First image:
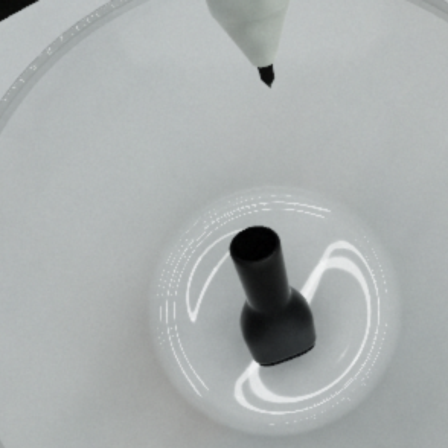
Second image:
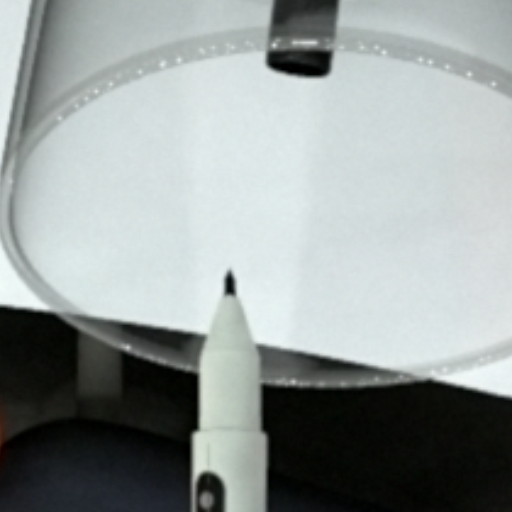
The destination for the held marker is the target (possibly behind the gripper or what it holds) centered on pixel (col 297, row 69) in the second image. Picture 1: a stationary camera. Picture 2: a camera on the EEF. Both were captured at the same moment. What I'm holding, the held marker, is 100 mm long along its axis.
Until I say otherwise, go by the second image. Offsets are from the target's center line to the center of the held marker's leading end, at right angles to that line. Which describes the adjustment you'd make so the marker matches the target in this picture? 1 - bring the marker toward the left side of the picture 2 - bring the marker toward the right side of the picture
2
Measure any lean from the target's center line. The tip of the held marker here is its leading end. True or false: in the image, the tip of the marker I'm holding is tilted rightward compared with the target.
False
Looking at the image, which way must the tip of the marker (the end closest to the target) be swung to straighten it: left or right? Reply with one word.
right
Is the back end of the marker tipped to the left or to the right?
right
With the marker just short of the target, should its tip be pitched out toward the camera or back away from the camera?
Out toward the camera
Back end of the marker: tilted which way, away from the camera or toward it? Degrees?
Toward the camera, 13°
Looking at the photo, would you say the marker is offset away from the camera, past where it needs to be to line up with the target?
No
